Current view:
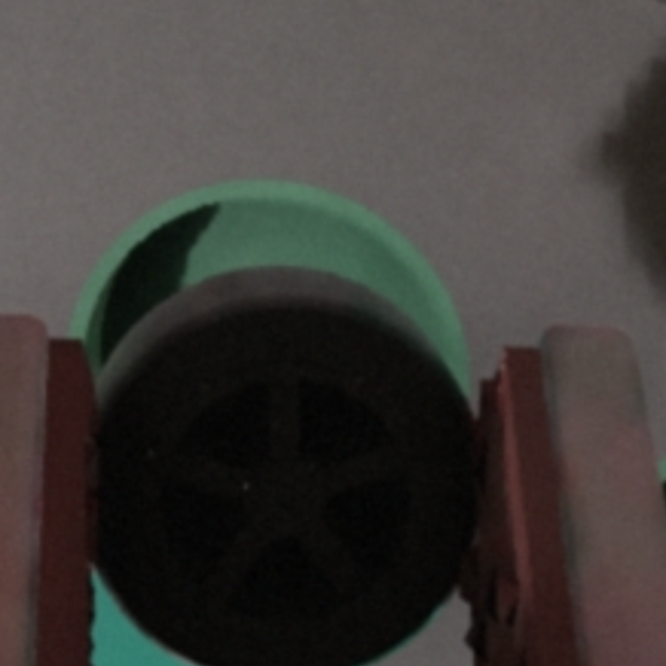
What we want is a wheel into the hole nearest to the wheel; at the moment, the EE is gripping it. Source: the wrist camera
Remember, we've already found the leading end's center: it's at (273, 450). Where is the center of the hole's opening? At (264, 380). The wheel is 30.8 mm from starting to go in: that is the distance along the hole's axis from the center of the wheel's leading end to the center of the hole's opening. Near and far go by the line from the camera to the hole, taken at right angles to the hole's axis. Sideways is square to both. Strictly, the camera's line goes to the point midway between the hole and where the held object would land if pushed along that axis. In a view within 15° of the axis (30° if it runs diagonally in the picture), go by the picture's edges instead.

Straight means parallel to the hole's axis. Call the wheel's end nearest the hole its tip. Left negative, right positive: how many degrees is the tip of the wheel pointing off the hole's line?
-8.9°
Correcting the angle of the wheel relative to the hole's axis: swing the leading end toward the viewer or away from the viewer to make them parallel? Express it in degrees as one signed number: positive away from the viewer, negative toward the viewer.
-7.3
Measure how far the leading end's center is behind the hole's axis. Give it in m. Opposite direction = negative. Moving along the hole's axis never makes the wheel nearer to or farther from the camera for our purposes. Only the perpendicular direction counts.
-0.0061
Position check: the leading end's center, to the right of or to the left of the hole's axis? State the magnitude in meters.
right, 0.0026 m
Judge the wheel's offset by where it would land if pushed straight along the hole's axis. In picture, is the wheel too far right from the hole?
Yes
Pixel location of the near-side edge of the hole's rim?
(340, 214)
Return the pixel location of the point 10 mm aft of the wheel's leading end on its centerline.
(284, 494)
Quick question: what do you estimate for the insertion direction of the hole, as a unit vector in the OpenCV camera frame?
[0.16, -0.30, 0.94]
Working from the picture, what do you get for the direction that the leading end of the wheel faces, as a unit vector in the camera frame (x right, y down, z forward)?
[-0.03, -0.25, 0.97]
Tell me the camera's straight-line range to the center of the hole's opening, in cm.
17.8 cm
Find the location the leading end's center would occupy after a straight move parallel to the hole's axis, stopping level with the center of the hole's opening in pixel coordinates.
(327, 325)
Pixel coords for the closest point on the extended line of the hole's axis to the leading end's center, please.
(199, 514)
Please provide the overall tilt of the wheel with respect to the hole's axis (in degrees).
11.5 deg
